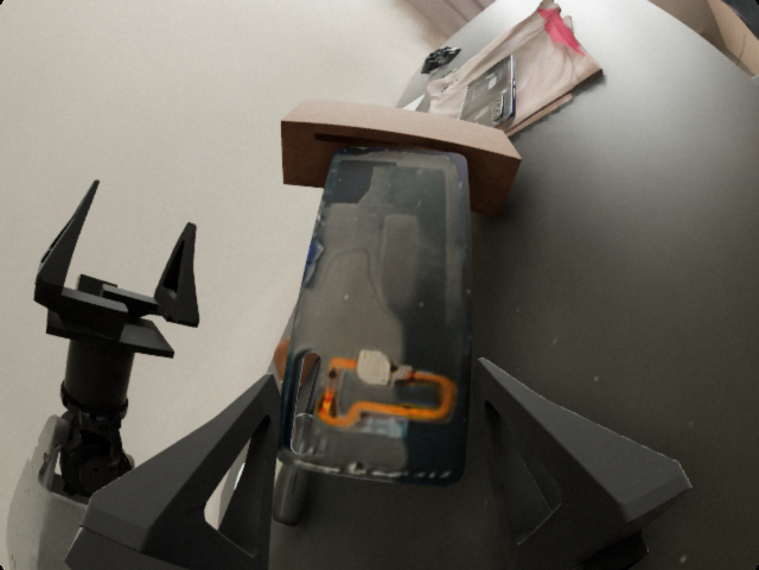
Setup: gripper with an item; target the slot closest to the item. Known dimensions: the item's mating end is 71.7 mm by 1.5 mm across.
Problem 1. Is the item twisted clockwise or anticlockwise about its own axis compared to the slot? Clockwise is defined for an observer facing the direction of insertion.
anticlockwise
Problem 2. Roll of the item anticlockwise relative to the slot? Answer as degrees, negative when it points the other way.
7
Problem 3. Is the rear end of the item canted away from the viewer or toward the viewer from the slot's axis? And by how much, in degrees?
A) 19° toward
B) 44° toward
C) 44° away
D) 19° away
D
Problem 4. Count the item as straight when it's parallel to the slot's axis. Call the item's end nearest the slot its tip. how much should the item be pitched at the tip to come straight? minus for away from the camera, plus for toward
-19°
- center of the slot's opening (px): x=380, y=144
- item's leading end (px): x=399, y=148
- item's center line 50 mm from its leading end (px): x=394, y=221
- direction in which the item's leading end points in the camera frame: [0.09, -0.91, 0.41]
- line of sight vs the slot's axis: 22°
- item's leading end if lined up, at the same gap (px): x=380, y=146
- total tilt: 19°
